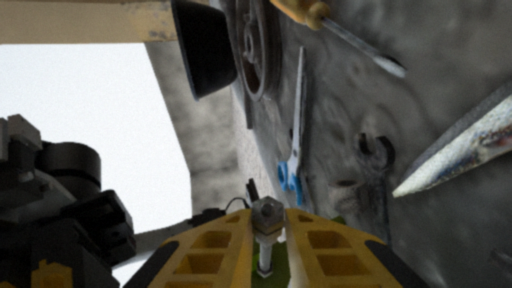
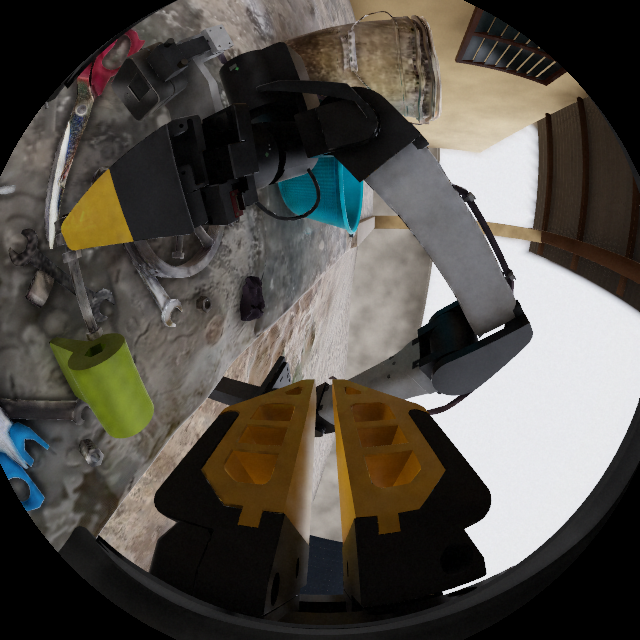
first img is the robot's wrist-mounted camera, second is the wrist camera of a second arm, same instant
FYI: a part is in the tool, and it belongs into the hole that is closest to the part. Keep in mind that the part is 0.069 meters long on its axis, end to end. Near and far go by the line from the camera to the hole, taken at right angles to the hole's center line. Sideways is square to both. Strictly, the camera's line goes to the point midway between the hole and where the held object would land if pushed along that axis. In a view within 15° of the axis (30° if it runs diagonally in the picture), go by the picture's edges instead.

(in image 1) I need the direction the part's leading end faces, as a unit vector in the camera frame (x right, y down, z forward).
[0.01, 0.74, 0.68]
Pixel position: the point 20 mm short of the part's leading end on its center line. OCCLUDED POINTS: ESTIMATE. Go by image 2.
(84, 303)
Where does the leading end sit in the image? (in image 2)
(95, 336)
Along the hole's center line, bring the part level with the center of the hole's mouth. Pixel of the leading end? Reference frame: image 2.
(99, 345)
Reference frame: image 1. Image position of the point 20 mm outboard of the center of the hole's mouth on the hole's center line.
(260, 253)
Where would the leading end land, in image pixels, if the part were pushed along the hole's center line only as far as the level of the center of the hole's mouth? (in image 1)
(264, 271)
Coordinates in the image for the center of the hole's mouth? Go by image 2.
(95, 349)
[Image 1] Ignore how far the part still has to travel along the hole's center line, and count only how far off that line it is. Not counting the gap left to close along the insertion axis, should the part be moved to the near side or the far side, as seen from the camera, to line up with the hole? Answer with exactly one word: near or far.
far
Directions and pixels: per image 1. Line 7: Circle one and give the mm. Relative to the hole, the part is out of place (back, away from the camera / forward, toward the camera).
Forward, toward the camera, 3 mm
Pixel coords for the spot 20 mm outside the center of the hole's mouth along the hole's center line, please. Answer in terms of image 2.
(83, 317)
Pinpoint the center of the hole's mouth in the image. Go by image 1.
(260, 265)
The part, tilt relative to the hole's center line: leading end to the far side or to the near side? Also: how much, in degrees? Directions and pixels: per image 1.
1.3 deg to the near side
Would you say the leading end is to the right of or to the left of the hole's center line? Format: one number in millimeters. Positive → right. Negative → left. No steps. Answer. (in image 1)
3
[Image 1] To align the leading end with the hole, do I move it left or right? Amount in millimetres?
3 mm left
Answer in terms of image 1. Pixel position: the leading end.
(264, 267)
